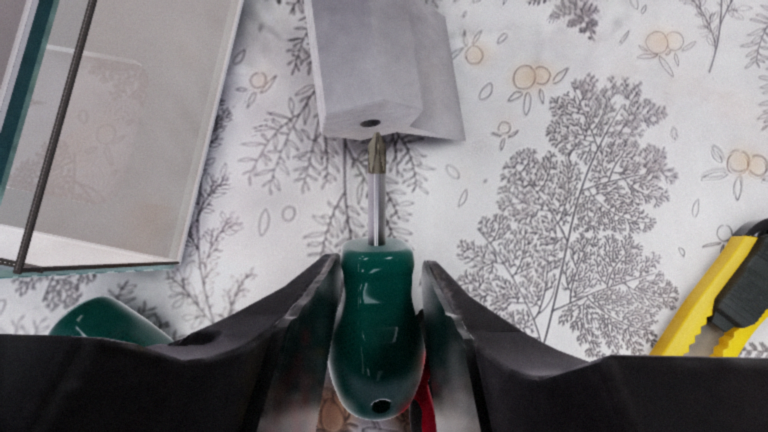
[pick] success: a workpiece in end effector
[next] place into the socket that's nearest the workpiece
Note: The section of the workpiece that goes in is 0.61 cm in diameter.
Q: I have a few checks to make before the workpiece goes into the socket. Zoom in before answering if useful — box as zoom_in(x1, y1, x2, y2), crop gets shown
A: zoom_in(280, 70, 440, 230)
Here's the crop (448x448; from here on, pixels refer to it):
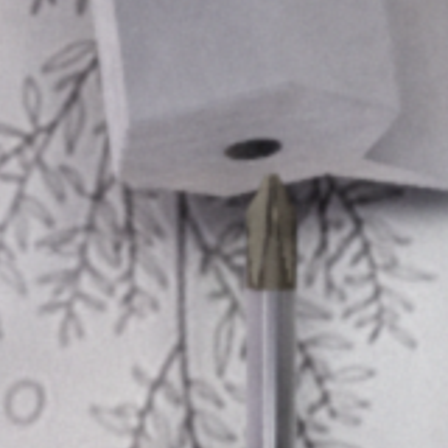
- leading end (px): [271, 174]
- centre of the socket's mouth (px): [253, 149]
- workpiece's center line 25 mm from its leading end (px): [271, 385]
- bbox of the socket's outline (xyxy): [223, 138, 282, 160]
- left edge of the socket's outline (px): [223, 153]
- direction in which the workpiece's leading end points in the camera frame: [0.01, -0.98, -0.18]
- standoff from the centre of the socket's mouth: 4.4 mm
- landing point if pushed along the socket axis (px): [266, 138]

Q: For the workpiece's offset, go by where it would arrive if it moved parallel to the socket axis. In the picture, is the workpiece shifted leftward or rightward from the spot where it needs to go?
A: It's shifted rightward.

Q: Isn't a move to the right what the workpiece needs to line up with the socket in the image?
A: No

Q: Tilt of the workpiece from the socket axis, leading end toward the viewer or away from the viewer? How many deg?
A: toward, 16°

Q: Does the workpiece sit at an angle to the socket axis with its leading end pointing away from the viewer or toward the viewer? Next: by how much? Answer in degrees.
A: toward, 16°

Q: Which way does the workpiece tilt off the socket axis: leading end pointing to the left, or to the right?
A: right
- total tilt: 18°
